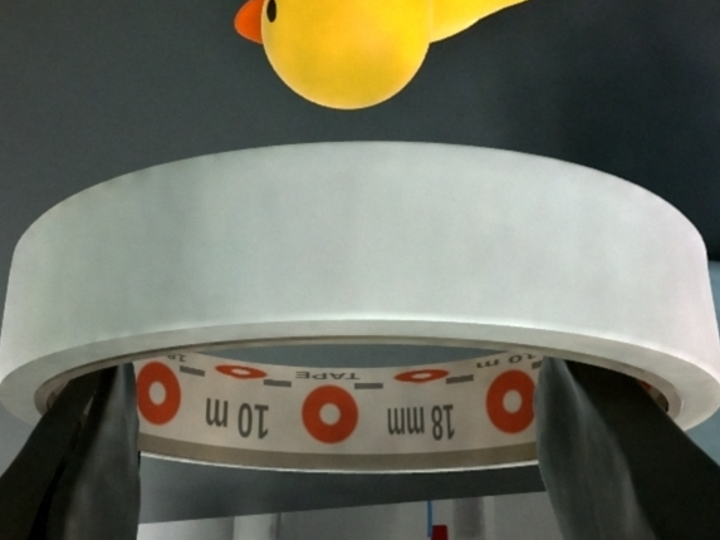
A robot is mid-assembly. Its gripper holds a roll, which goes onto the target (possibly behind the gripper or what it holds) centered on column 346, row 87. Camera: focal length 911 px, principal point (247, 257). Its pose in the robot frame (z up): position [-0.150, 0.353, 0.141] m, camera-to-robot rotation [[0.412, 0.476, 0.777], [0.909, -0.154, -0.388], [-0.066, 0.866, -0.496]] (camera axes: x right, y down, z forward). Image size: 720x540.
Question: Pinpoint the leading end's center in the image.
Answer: (345, 293)

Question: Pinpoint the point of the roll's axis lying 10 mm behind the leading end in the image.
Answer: (345, 364)

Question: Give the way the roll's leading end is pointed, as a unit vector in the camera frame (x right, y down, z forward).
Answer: [0.04, -0.93, 0.37]

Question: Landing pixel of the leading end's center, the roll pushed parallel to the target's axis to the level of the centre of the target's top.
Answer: (348, 76)

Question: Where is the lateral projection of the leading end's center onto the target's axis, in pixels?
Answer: (343, 302)

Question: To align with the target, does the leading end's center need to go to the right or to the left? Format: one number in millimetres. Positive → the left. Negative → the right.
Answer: +0.3

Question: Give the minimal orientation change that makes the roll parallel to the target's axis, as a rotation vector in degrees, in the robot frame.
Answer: [-2, -8, 0]

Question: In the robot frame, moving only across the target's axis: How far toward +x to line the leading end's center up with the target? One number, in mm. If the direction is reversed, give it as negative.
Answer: +2.2

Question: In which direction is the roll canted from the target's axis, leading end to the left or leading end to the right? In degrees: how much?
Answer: 1° left

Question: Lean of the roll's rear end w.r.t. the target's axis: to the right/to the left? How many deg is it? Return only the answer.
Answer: 1° right

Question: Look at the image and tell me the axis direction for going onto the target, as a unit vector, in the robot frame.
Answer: [0.00, 0.00, -1.00]

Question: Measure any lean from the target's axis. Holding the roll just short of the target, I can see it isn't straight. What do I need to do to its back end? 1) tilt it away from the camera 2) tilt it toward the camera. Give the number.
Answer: 2

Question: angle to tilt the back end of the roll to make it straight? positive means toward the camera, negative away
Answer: +8°

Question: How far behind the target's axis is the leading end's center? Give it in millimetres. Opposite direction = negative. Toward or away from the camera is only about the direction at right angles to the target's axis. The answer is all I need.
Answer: -2.5

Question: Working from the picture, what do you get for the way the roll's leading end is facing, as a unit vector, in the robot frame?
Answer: [-0.14, 0.03, -0.99]

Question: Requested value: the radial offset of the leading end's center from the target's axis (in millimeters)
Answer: 2.5
